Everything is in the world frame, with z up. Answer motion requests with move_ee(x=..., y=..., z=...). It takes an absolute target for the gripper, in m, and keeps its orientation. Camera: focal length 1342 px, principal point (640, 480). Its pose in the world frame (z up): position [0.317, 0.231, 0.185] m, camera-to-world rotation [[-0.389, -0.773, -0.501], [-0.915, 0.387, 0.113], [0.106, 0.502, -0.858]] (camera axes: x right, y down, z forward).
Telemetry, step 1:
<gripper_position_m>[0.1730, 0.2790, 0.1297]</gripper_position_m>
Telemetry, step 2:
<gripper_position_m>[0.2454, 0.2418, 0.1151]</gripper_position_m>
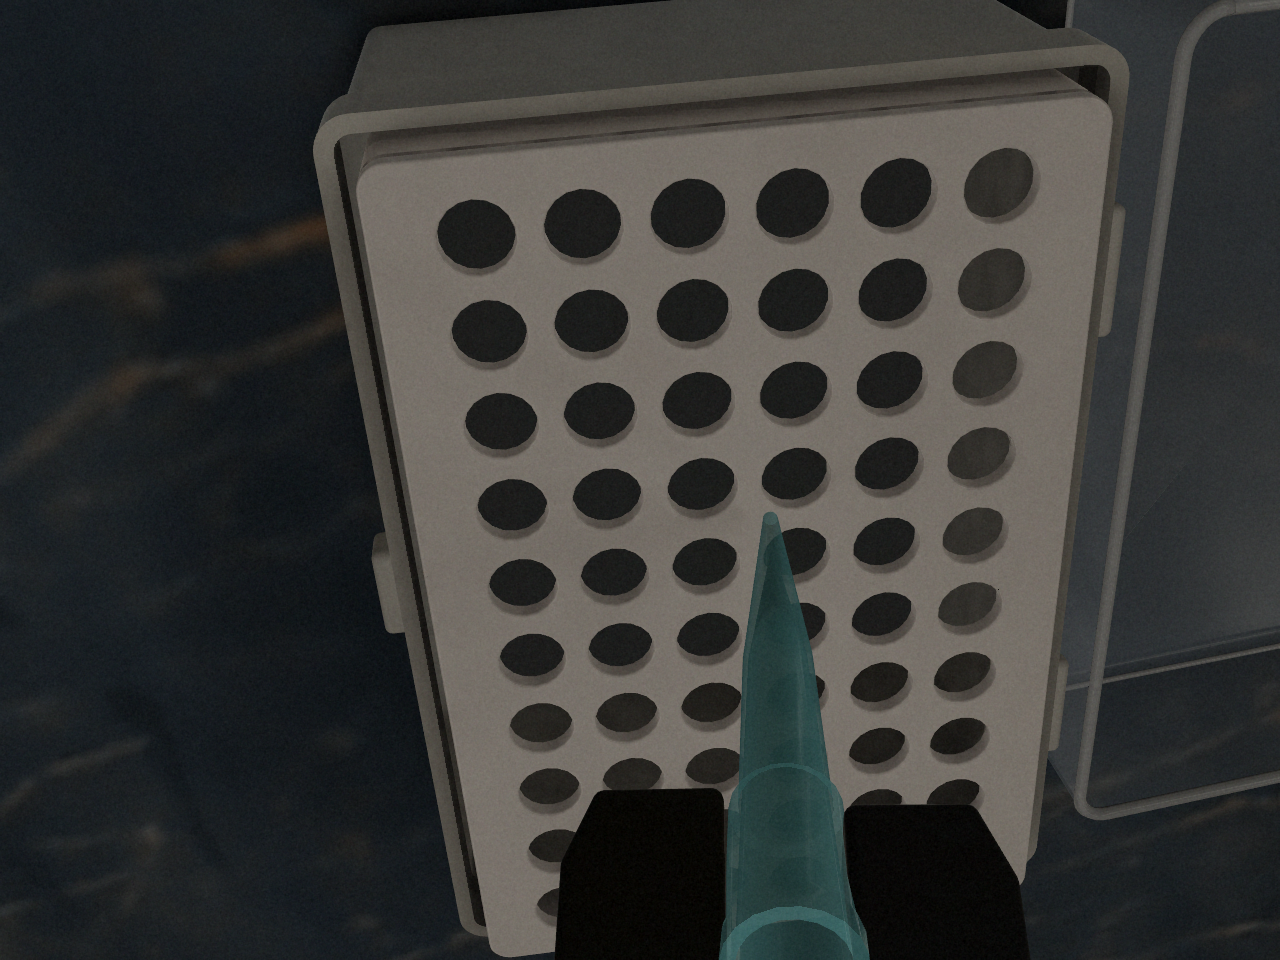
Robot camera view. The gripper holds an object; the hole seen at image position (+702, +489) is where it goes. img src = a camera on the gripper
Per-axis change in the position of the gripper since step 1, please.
[0.0724, -0.0372, -0.0146]
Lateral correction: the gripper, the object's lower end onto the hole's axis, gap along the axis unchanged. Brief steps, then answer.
Now at [0.2454, 0.2418, 0.1151]
Move by [0.0042, 0.0057, 0.0000]
x: 0.2454 + 0.0042 = 0.2496
y: 0.2418 + 0.0057 = 0.2475
z: 0.1151 + 0.0000 = 0.1151
Answer: move_ee(x=0.2496, y=0.2475, z=0.1151)
